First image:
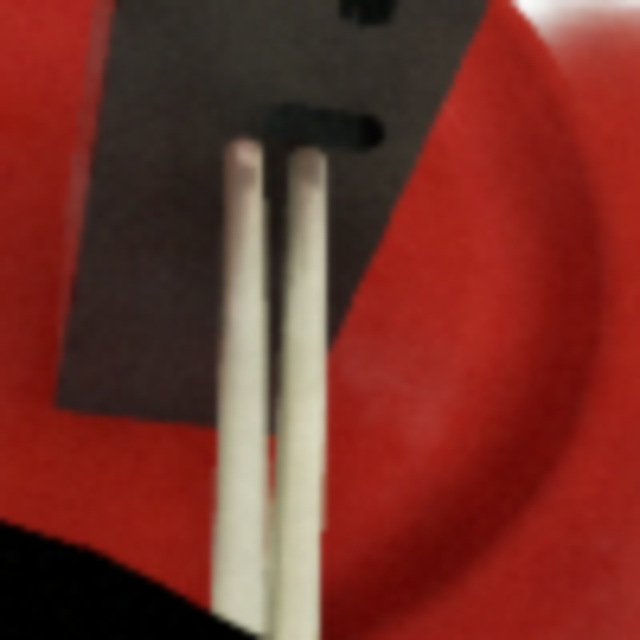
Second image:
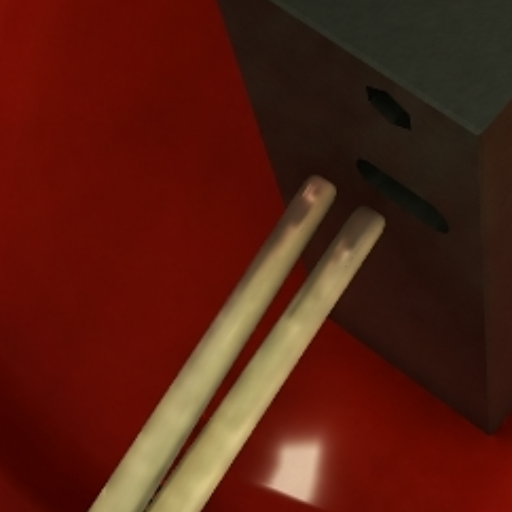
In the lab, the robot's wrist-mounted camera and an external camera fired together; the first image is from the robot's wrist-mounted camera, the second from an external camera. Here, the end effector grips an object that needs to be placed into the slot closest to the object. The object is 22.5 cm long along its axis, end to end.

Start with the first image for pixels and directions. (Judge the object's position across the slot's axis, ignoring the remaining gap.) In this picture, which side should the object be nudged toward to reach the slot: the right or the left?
It should be nudged toward the right.
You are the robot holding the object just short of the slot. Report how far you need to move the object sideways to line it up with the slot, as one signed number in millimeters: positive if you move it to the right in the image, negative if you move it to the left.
+5.2 mm
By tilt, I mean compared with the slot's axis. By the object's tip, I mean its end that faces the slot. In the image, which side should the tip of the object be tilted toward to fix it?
Left
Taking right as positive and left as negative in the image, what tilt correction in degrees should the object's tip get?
-2°
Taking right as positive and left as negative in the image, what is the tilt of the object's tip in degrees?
2°
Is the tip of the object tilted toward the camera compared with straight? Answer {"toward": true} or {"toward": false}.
{"toward": true}
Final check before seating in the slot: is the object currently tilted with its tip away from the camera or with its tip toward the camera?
It is tilted with its tip 18° toward the camera.
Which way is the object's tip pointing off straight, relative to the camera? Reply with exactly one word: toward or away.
toward
